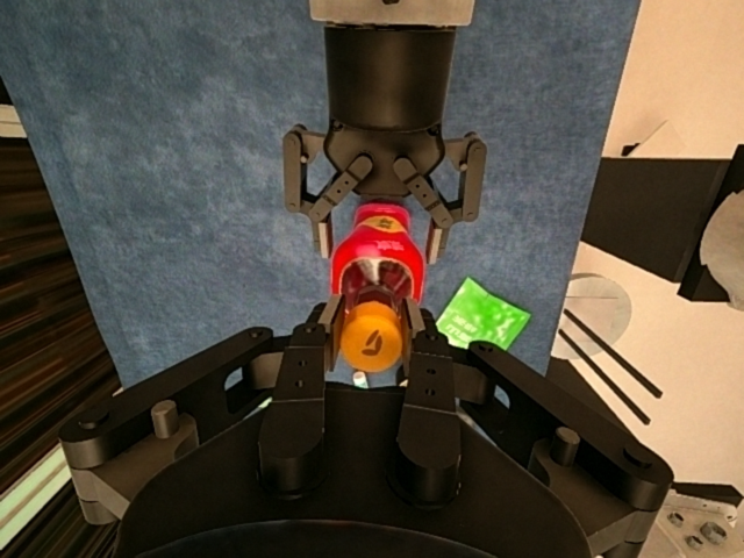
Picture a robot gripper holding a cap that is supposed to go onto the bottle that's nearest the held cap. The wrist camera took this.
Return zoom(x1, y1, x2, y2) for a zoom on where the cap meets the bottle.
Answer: zoom(320, 270, 440, 390)
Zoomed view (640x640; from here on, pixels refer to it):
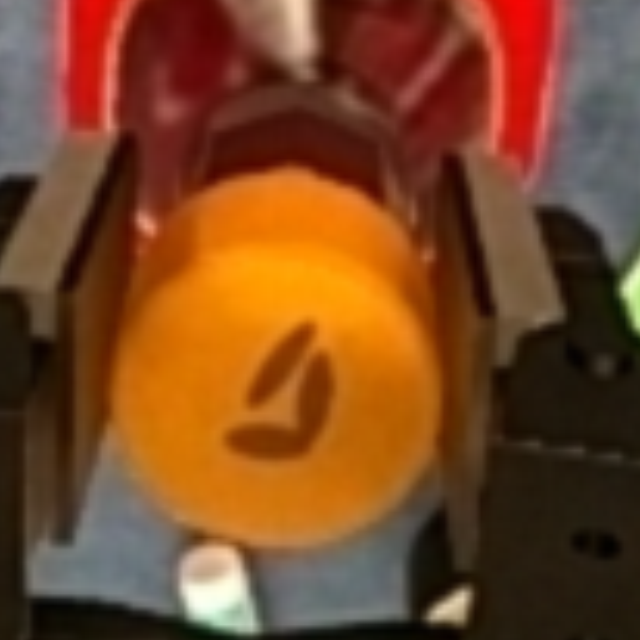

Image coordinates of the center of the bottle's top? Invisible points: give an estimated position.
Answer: [287, 277]

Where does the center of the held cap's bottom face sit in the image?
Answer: [280, 316]

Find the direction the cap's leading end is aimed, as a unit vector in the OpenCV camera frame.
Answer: [0.02, -0.27, 0.96]

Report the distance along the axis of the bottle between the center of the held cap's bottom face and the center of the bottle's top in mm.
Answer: 4.2 mm

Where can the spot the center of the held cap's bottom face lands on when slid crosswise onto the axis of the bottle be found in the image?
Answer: [285, 299]

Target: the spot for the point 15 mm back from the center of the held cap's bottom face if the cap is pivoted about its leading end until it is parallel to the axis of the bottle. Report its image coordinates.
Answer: [272, 404]

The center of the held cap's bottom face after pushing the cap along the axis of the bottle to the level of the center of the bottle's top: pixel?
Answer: [282, 294]

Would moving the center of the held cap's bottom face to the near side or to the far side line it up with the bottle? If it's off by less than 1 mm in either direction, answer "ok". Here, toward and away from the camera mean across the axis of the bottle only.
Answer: near side

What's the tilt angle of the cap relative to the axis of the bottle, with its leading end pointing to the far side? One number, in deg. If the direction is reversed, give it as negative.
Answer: 6.3

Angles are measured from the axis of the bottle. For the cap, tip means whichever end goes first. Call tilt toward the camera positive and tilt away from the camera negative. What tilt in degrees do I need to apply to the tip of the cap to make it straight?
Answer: +6.3°
